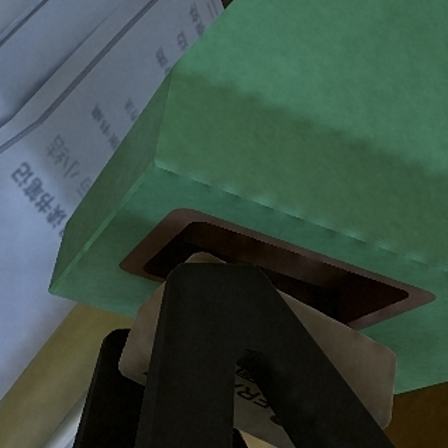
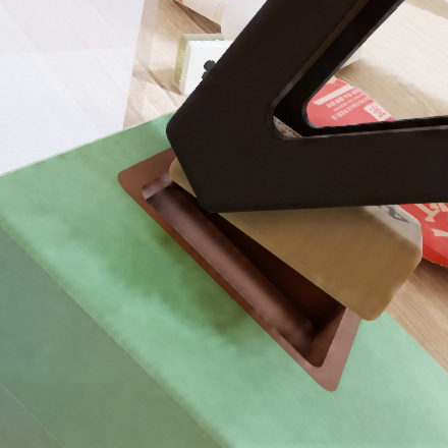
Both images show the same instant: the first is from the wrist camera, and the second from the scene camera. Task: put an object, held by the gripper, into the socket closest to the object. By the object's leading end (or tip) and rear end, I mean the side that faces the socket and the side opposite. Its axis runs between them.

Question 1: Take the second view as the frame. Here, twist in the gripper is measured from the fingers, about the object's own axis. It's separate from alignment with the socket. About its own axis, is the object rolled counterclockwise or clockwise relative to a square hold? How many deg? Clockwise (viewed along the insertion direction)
0°
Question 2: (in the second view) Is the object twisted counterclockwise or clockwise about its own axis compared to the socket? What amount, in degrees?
1° clockwise
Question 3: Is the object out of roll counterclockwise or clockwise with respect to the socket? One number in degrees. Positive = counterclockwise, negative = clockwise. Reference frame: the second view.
-1
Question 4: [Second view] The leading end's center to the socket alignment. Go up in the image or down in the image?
up
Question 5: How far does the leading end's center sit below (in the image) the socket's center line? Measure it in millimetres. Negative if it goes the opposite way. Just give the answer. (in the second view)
+1.3
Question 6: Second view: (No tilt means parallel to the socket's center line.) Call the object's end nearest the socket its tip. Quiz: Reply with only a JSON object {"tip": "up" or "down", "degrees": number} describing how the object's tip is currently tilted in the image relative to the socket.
{"tip": "down", "degrees": 10}
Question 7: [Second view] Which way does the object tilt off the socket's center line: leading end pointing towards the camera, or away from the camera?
towards
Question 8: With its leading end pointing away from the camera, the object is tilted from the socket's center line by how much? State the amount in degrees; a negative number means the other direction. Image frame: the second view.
-8
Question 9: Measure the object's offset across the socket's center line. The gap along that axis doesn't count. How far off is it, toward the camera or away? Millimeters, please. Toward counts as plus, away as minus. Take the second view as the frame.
+2.7 mm
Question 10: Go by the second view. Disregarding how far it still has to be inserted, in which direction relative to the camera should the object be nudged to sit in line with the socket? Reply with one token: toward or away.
away
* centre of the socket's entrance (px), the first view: (271, 282)
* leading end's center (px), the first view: (265, 327)
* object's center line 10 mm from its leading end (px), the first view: (252, 379)
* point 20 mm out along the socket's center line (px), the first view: (256, 398)
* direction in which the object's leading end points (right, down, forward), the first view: [0.24, -0.77, 0.59]
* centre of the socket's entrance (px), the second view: (253, 252)
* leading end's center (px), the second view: (281, 235)
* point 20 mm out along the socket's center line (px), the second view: (332, 174)
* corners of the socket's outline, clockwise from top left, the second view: (135, 189), (199, 154), (348, 303), (319, 373)
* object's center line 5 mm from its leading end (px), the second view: (298, 210)
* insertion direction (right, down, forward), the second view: [-0.69, 0.69, 0.23]
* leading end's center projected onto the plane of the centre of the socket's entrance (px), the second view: (253, 262)
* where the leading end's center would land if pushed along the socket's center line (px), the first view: (270, 288)
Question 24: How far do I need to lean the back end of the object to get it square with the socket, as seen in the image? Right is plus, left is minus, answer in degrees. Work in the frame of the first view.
5°
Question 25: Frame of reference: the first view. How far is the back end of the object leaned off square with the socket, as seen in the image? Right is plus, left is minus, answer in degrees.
-5°
